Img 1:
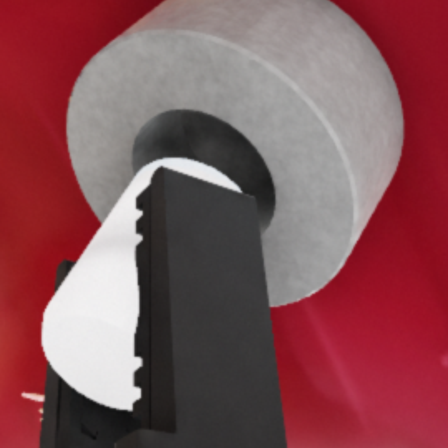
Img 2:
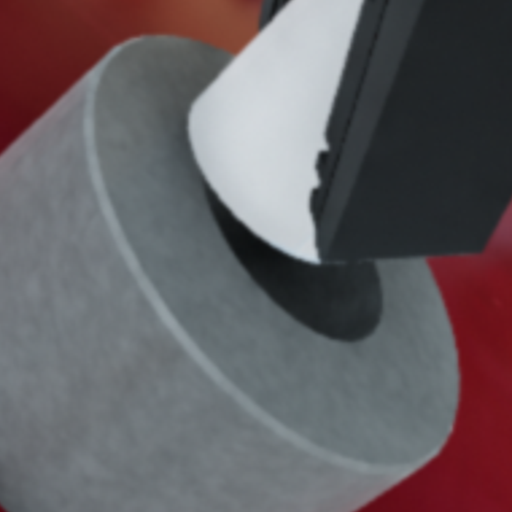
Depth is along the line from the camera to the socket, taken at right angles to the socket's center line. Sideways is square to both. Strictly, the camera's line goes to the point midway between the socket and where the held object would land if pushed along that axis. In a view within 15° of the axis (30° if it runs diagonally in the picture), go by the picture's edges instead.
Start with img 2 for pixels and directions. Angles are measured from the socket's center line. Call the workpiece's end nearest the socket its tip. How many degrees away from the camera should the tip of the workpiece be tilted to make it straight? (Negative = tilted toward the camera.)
-5°
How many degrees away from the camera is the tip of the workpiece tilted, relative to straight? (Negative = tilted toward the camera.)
5°
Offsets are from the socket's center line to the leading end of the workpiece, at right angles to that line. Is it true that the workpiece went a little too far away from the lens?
Yes
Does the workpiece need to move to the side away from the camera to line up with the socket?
No
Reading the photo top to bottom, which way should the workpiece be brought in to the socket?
Toward the bottom
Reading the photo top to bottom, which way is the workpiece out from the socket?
Toward the top
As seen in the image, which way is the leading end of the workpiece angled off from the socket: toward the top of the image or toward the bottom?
bottom
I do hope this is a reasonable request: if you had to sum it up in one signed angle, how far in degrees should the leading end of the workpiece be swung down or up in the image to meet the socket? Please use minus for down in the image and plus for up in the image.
+4°
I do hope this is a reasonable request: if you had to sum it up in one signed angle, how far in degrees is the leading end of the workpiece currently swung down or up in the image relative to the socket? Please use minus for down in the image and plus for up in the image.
-4°
